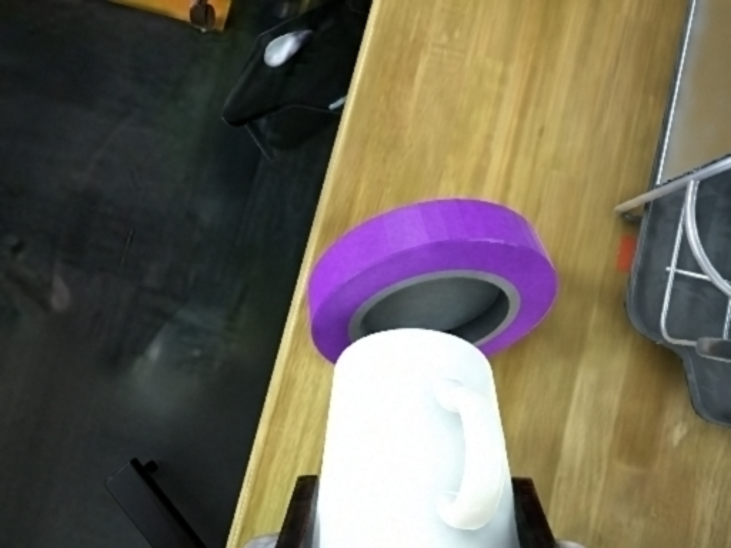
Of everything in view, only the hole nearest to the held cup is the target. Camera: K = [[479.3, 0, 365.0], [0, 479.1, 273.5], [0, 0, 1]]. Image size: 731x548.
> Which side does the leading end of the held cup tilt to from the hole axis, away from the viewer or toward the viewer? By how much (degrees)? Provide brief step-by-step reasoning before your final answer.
If it were straight, the held cup would be seen about 65° from end-on
It's seen about 59° from end-on
Its tail end leans 65 - 59 = 6° toward the viewer, so its leading end points away from the viewer
Final answer: 6° away
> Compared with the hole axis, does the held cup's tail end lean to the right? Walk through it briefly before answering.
Leading end at (412, 364)
50 mm back along its center line: (415, 482)
If it were straight, that would be at (439, 484)
The difference has a component of 21.8 px to the left
At about 2.67 px/mm, that's 21.8 / 2.67 = 8.2 mm
Its tail end leans asin(8.2 / 50) = 9° that way, so its leading end points to the right
Final answer: No
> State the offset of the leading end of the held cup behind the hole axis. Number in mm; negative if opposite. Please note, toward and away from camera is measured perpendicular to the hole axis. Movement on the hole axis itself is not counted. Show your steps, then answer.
Leading end at (412, 364), hole at (434, 322)
Gap along the axis ≈ 16.0 mm
Pushed straight in, it lands at (405, 333)
Its miss has a component of 4.4 px away from the viewer
Scale that way ≈ 1.08 px/mm
Offset = 4.4 / 1.08 = 4.1 mm
Final answer: 4.1
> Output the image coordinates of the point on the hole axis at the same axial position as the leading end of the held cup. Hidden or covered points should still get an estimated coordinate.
(443, 353)
